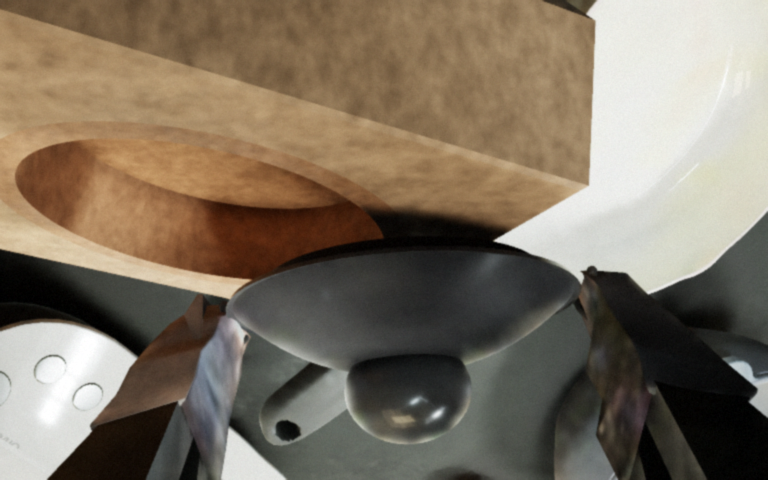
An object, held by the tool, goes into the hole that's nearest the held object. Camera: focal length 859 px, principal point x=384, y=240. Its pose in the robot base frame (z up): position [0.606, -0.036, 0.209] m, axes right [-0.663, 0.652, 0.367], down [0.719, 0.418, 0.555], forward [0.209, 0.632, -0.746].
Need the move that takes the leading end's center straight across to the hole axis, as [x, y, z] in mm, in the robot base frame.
[18.7, -25.6, -14.0]
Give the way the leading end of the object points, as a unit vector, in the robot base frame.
[-0.57, -0.22, -0.79]
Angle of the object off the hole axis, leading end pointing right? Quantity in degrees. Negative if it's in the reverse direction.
-10
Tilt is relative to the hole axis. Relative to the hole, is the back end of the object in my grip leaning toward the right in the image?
Yes
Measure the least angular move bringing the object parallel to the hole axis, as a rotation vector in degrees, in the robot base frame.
[5, 7, -5]
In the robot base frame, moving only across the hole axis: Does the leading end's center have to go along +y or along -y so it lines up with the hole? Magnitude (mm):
-y, 25.6 mm
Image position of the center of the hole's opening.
x=205, y=223
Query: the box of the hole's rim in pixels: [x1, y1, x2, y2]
[14, 138, 383, 281]
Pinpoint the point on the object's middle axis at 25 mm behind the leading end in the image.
x=411, y=432
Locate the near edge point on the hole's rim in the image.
x=192, y=145
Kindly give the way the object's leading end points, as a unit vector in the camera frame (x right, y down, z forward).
[-0.06, -0.94, 0.34]
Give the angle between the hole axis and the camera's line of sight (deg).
71°
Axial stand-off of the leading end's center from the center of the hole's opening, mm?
5.7 mm
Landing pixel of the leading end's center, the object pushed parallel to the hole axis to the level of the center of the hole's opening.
x=405, y=252
